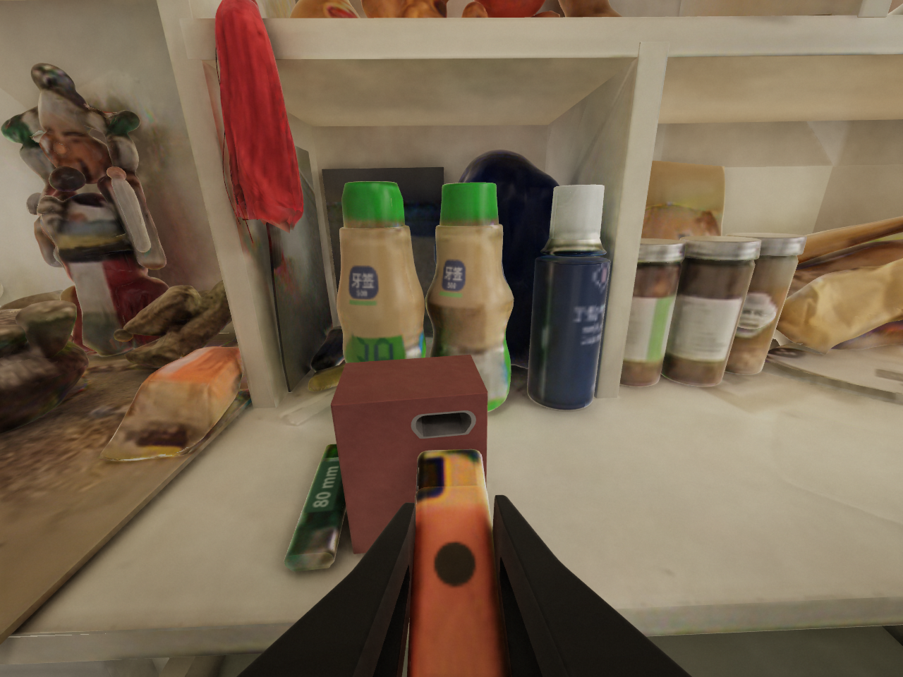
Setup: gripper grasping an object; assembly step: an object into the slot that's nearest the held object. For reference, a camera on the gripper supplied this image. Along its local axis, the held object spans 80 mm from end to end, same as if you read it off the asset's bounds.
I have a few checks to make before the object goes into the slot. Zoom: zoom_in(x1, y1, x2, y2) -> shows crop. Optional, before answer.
zoom_in(200, 217, 660, 677)
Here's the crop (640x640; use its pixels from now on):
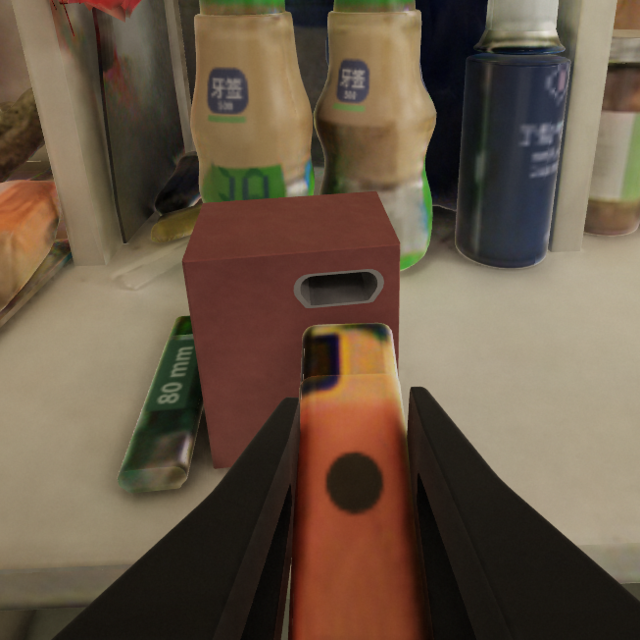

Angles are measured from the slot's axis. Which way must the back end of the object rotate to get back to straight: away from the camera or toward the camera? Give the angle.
Toward the camera, 14°

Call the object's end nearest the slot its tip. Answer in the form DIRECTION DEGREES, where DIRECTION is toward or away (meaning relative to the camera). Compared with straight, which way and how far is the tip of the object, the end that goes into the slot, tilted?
toward 14

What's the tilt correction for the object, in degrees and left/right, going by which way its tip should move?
7° left

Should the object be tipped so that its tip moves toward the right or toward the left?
Its tip should move toward the left.

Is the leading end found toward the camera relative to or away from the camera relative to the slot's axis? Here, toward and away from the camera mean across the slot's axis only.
toward

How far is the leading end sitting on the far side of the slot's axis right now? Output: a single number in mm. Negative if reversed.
-3.6

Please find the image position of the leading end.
x=347, y=334

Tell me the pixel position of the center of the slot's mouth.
x=339, y=288

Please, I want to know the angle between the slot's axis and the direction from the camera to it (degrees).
34°

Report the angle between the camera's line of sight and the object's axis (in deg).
52°

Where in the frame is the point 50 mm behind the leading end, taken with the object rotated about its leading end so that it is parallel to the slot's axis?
x=385, y=536

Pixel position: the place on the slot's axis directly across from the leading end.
x=349, y=345

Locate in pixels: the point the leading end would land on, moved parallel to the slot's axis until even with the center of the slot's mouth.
x=337, y=278
